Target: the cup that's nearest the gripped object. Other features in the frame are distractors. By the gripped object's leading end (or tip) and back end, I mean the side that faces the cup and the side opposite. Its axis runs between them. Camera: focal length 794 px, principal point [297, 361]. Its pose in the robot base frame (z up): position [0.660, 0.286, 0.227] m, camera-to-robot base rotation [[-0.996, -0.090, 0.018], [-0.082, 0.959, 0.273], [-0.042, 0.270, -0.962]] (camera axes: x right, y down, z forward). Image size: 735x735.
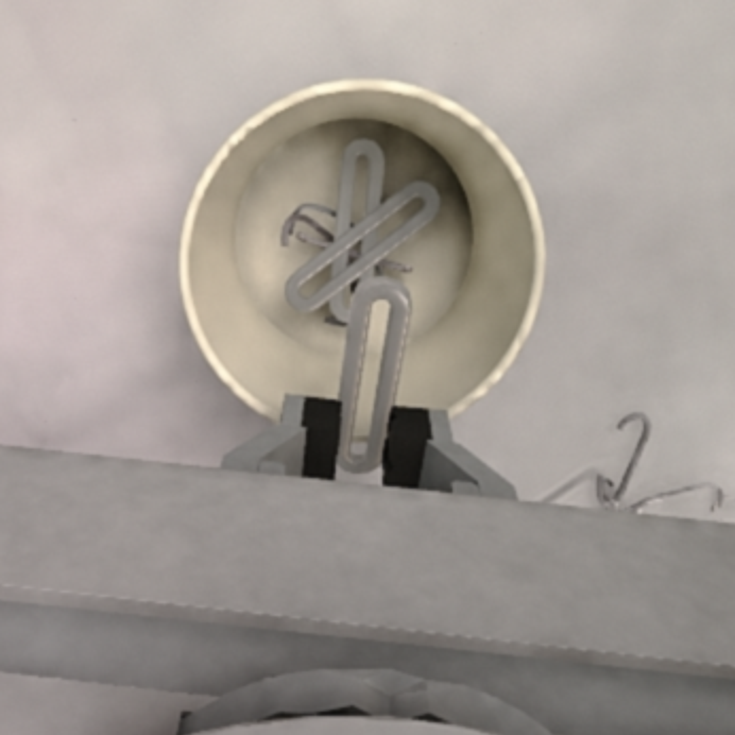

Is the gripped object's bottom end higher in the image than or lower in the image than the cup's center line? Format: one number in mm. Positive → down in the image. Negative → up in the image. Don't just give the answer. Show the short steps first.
Leading end at [368, 378], cup at [359, 272]
Gap along the axis ≈ 15.9 mm
Pushed straight in, it lands at [366, 361]
Its miss has a component of 88.9 px down in the image
Scale that way ≈ 3.7 px/mm
Offset = 88.9 / 3.7 = 24.0 mm
Answer: 24.0
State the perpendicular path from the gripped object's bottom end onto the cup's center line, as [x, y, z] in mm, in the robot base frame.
[4.2, -23.8, 0.0]
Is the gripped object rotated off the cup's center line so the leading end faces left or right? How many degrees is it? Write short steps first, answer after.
Leading end at [368, 378]
10 mm back along its center line: [368, 403]
If it were straight, that would be at [370, 391]
The difference has a component of 1.7 px left
At about 4.21 px/mm, that's 1.7 / 4.21 = 0.4 mm
Its back end leans asin(0.4 / 10) = 2° that way, so its leading end points right
Answer: 2° right
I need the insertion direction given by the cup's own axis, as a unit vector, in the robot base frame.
[0.00, 0.00, -1.00]
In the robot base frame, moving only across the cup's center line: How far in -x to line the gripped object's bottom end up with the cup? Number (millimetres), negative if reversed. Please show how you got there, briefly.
Move right ≈ -2.3 mm, along [-1.00, -0.08, 0.00]
Move down in the image ≈ -24.0 mm, along [-0.08, 1.00, 0.00]
x: -2.3 × -1.0 + -24.0 × -0.08 = 4.2 mm
Answer: -4.2
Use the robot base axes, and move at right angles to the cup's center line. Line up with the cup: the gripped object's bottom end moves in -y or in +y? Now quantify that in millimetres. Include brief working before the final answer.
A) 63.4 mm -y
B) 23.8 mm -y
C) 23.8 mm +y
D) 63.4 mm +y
Move right ≈ -2.3 mm, along [-1.00, -0.08, 0.00]
Move down in the image ≈ -24.0 mm, along [-0.08, 1.00, 0.00]
y: -2.3 × -0.08 + -24.0 × 1.0 = -23.8 mm
Answer: B
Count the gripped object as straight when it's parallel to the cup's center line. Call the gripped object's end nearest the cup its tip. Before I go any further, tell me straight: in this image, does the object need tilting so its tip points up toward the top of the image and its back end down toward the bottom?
No
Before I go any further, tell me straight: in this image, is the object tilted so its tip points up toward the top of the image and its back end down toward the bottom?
Yes
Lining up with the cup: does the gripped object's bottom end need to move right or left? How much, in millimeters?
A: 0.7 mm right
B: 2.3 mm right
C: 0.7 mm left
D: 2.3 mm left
D
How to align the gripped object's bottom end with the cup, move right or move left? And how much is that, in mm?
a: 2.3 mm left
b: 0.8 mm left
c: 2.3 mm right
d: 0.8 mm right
a
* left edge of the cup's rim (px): [186, 271]
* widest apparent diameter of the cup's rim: 349 px
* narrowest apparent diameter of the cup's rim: 342 px
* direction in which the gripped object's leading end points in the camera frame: [0.08, -0.59, 0.81]
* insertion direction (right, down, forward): [0.04, -0.27, 0.96]
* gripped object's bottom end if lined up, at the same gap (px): [361, 283]
